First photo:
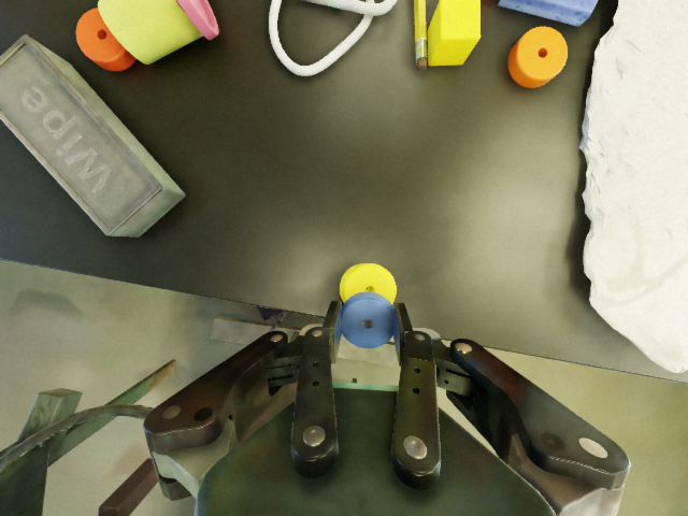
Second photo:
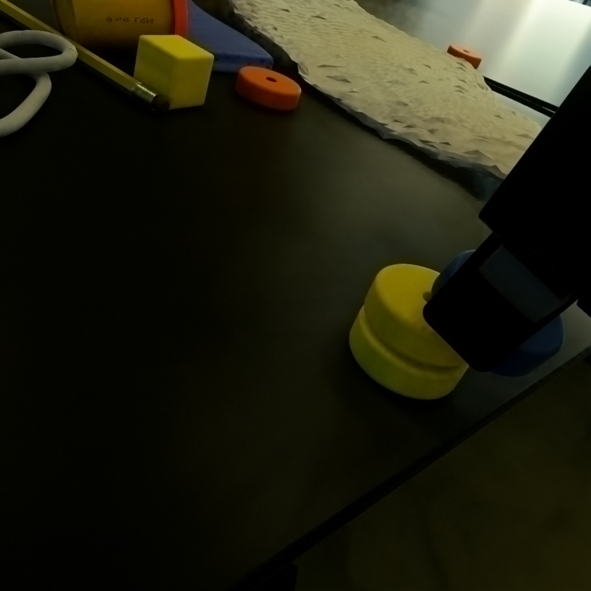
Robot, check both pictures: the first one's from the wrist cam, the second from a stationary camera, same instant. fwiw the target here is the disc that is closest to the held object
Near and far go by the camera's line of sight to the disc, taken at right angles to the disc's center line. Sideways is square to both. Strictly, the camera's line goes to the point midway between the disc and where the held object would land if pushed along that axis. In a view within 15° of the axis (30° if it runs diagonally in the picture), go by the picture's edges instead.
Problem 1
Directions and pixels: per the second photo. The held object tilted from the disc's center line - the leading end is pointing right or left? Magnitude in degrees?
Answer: Left, 11 degrees

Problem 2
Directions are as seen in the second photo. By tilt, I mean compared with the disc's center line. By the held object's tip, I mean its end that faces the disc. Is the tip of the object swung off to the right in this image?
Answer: No.

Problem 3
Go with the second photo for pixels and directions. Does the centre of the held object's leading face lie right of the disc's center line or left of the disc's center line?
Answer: Right

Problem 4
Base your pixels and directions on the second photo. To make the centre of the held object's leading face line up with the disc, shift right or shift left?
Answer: Left

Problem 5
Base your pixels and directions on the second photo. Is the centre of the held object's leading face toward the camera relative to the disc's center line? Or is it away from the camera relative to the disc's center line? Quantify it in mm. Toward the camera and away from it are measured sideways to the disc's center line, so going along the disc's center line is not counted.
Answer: Toward, 4.7 mm

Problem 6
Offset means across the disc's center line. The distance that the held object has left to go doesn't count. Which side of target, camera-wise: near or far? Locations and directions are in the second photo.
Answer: Near.

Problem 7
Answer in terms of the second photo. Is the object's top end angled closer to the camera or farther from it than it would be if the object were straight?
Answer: It's angled closer to the camera.

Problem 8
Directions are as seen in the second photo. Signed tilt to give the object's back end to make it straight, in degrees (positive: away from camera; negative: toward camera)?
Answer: +7°
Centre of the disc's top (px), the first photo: [370, 290]
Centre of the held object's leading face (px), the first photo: [367, 316]
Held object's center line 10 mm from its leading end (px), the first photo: [367, 323]
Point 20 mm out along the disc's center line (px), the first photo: [374, 296]
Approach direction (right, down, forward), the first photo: [-0.01, -0.05, 1.00]
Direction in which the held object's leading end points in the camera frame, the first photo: [0.09, -0.25, 0.96]
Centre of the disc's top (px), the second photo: [433, 299]
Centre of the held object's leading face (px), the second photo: [484, 322]
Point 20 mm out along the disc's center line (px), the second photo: [464, 243]
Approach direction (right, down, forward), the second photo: [-0.30, 0.77, 0.57]
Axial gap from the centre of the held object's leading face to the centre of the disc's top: 4.3 mm
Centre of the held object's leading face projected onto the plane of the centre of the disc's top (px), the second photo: [477, 333]
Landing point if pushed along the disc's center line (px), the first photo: [366, 314]

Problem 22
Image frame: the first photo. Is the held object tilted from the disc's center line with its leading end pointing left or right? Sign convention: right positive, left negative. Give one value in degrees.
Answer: 6
